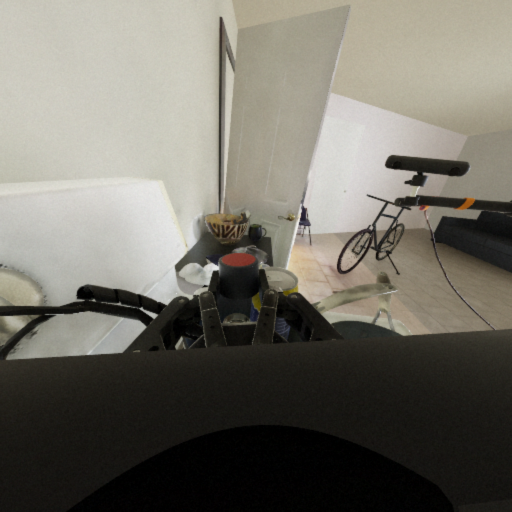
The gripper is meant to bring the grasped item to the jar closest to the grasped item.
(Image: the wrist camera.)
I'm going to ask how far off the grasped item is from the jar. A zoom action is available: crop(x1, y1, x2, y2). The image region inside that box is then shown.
crop(170, 250, 290, 370)
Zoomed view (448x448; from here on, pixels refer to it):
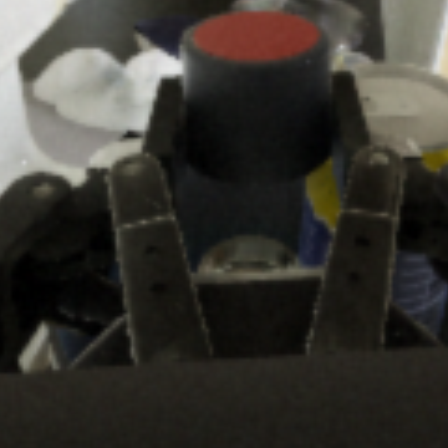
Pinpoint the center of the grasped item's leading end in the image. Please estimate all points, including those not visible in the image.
(259, 141)
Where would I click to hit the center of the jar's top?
(250, 272)
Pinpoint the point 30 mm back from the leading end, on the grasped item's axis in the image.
(257, 47)
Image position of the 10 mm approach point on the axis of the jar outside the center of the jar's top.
(252, 248)
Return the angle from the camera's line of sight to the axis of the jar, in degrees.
45°
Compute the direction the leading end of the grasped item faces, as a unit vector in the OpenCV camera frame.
[-0.02, 0.93, 0.37]
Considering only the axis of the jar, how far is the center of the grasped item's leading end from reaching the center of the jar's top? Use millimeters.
48.5 mm
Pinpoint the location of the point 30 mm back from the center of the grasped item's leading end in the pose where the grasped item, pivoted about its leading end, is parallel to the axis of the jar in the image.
(264, 50)
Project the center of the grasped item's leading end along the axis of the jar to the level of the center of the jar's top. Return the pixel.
(250, 268)
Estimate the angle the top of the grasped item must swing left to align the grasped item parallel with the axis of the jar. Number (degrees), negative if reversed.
-4
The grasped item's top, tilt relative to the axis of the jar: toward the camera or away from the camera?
away
